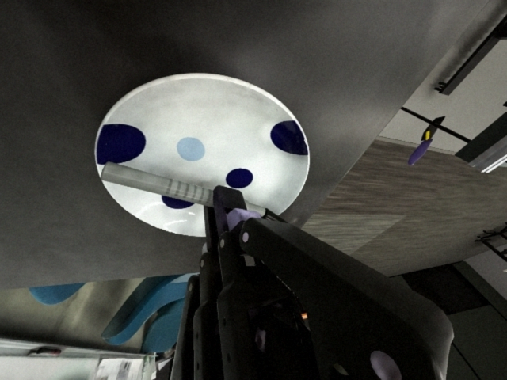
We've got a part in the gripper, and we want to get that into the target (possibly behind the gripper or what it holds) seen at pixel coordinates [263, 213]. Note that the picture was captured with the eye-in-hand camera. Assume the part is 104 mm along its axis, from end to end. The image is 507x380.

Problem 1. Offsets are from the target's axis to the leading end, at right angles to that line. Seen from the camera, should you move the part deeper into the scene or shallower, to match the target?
Deeper

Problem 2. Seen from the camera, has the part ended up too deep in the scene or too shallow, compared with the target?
Too shallow

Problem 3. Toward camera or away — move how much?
5.8 mm away from the camera.

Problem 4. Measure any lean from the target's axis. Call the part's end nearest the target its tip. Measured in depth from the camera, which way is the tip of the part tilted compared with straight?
Away from the camera

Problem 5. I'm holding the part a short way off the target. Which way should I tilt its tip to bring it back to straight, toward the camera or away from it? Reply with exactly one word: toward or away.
toward

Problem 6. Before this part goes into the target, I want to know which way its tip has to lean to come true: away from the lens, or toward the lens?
Toward the lens

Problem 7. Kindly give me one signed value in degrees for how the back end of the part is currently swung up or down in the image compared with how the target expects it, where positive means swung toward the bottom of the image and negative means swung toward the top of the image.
+15°
